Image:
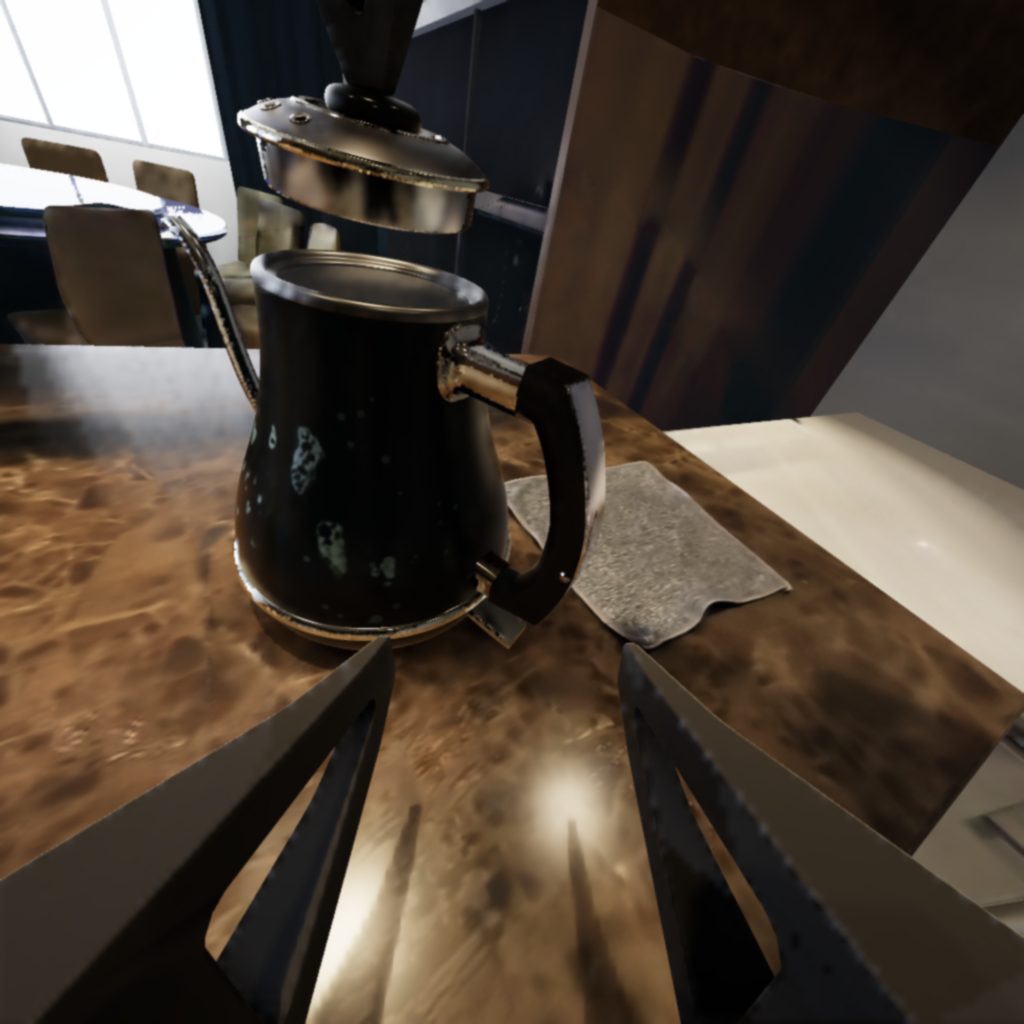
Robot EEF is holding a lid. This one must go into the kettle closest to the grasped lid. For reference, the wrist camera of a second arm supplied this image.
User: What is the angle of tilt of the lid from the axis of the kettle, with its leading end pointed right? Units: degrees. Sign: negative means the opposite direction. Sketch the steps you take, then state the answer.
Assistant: Leading end at (375, 202)
20 mm back along its center line: (374, 128)
If it were straight, that would be at (373, 128)
The difference has a component of 1.3 px right
At about 3.28 px/mm, that's 1.3 / 3.28 = 0.4 mm
Its top leans asin(0.4 / 20) = 1° that way, so its leading end points left
Final answer: -1
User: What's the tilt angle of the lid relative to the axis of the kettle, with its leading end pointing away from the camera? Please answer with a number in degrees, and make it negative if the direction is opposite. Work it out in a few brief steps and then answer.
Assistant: If it were straight, the lid would be seen about 86° from end-on
It's seen about 80° from end-on
Its top leans 86 - 80 = 6° closer to the camera, so its leading end points farther from the camera
Final answer: +6
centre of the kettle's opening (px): (379, 275)
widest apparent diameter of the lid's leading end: 211 px
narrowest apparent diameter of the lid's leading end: 40 px
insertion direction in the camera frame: [-0.18, 0.76, 0.62]
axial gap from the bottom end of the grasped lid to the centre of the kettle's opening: 24.5 mm
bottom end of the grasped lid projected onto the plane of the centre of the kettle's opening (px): (377, 277)
